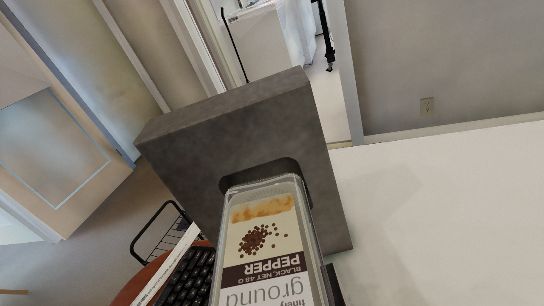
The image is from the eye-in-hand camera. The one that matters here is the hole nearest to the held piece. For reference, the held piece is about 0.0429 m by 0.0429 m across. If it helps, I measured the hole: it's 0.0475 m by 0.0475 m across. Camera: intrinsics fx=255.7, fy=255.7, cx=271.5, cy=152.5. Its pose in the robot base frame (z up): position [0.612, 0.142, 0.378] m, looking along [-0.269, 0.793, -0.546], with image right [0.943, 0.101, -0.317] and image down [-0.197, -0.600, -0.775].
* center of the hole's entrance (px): [267, 196]
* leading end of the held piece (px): [270, 205]
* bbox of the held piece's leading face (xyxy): [222, 167, 312, 238]
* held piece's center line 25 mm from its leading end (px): [272, 241]
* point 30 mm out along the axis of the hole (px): [271, 238]
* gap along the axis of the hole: 7.6 mm
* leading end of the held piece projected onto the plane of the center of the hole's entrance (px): [269, 196]
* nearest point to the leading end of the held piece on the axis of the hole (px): [268, 205]

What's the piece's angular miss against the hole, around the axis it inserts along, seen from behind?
5 degrees clockwise

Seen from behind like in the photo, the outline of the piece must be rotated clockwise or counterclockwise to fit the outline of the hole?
counterclockwise

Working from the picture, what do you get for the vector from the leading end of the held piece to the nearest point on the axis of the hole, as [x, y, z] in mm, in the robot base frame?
[-0.8, -0.1, 0.4]

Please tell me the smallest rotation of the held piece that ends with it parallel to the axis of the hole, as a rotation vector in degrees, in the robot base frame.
[3, 1, 0]

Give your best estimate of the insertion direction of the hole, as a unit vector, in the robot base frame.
[-0.18, 0.98, 0.00]

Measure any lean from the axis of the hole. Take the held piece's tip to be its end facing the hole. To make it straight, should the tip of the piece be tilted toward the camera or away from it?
The tip should be tilted 3° toward the camera.

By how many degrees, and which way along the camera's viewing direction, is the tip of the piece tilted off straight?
3° away from the camera
